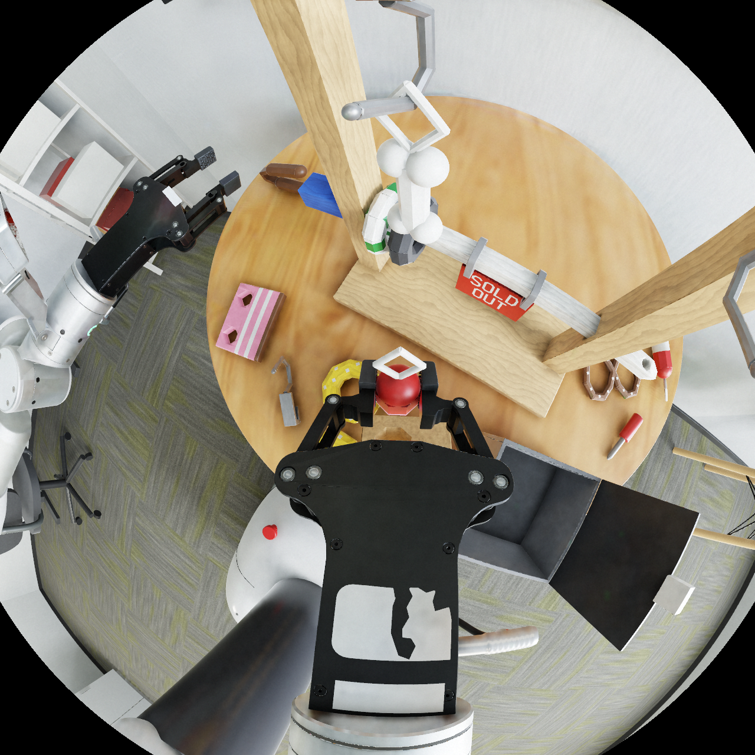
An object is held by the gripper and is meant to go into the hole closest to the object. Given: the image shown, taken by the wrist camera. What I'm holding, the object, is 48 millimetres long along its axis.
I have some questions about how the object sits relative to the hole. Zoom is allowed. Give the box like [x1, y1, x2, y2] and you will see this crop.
[260, 270, 490, 500]
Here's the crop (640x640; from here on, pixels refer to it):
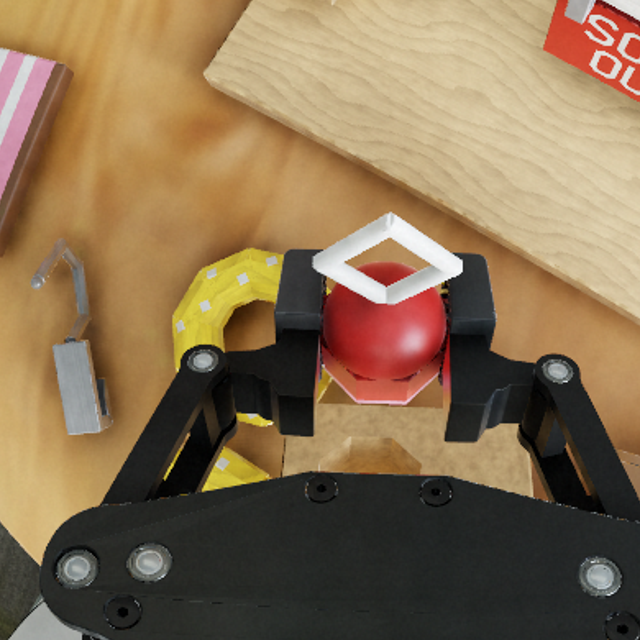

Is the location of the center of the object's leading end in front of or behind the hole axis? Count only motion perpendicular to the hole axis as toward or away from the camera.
Behind

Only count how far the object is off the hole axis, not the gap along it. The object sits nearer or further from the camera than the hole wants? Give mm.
Further, 8.3 mm.

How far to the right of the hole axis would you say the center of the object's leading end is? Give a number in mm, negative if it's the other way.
0.5

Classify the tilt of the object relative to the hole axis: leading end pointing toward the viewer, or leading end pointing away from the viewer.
Away

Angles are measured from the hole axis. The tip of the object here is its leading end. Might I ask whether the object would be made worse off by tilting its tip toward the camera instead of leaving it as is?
No

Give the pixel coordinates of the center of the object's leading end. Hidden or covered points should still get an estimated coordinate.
(382,349)

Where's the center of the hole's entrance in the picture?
(370,480)

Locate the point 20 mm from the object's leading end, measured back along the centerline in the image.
(385,305)

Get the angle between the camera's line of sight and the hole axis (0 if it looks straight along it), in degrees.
29

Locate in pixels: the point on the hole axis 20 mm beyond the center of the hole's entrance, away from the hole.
(373,433)

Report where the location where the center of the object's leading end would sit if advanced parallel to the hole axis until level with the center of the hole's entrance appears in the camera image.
(374,449)
